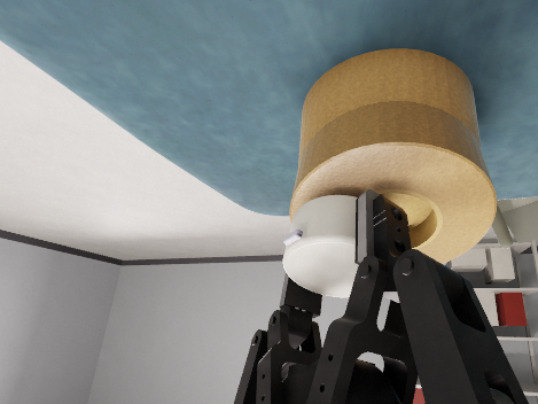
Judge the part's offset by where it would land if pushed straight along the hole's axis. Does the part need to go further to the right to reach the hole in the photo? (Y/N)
Y
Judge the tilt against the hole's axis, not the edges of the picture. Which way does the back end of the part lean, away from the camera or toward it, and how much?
Toward the camera, 2.5 degrees.
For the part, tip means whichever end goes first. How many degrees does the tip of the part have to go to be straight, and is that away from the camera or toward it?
2.5°, toward the camera
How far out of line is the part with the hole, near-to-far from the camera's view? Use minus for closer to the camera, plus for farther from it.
-9.4 mm
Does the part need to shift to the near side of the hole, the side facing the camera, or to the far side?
far
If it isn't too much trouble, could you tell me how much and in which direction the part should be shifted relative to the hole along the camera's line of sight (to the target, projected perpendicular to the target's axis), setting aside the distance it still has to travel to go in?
9.4 mm away from the camera
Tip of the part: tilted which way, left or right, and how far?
1.6° to the right
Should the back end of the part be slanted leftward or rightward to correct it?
It should be slanted rightward.
